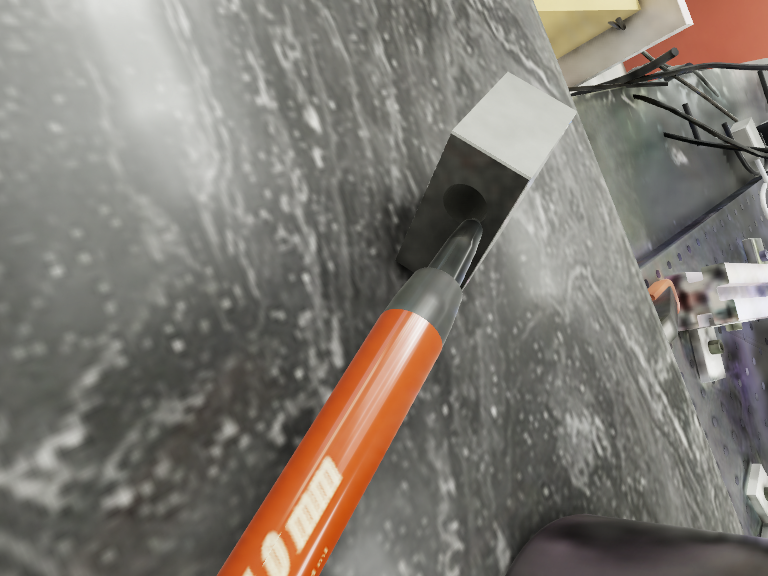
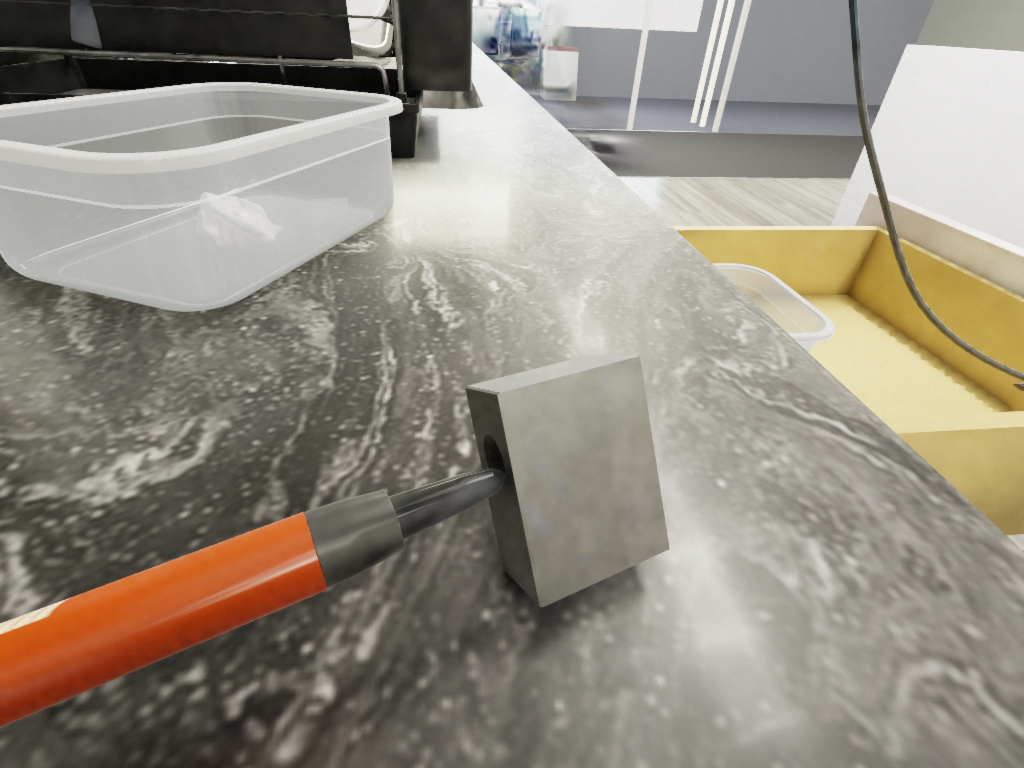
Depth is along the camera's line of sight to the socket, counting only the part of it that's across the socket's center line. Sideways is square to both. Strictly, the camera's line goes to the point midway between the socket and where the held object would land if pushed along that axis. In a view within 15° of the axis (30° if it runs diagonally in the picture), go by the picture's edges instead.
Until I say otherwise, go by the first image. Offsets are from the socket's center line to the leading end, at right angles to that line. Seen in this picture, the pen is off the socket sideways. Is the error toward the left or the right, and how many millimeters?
Toward the right, 4.3 mm

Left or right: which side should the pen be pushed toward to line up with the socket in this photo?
left

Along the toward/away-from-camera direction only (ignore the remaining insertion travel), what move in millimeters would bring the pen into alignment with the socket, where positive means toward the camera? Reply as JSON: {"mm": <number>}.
{"mm": 2.0}

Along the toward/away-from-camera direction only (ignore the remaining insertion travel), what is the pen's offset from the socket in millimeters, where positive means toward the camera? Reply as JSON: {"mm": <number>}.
{"mm": -2.0}

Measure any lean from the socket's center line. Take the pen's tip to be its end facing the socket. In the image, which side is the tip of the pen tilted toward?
Left

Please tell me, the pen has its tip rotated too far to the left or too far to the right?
Too far to the left.
